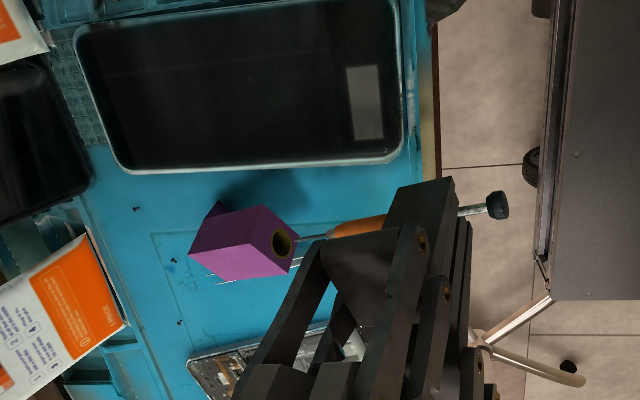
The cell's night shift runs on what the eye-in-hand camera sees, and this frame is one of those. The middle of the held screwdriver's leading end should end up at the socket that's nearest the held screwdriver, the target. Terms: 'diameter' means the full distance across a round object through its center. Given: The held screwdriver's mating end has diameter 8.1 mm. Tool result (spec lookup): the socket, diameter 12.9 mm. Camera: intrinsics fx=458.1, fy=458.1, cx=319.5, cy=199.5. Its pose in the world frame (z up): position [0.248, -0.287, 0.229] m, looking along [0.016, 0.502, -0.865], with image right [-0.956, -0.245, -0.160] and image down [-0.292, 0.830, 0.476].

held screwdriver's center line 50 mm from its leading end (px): (386, 224)
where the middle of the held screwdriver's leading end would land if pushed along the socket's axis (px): (281, 242)
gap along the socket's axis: 8 mm
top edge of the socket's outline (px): (279, 230)
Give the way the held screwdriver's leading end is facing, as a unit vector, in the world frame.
[0.75, 0.62, -0.23]
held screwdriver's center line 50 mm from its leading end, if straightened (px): (381, 225)
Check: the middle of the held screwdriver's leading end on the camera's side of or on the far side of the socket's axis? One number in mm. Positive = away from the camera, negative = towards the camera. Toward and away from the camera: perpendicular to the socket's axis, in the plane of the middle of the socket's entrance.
0
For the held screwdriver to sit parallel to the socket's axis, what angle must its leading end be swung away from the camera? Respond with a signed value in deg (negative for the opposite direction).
4.9
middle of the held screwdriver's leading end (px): (293, 240)
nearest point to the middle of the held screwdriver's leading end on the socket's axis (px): (293, 241)
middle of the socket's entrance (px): (281, 243)
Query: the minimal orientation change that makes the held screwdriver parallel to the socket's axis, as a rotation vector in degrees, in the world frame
[-2, 4, 3]
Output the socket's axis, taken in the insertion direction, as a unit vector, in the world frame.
[0.70, 0.64, -0.30]
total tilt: 4.9°
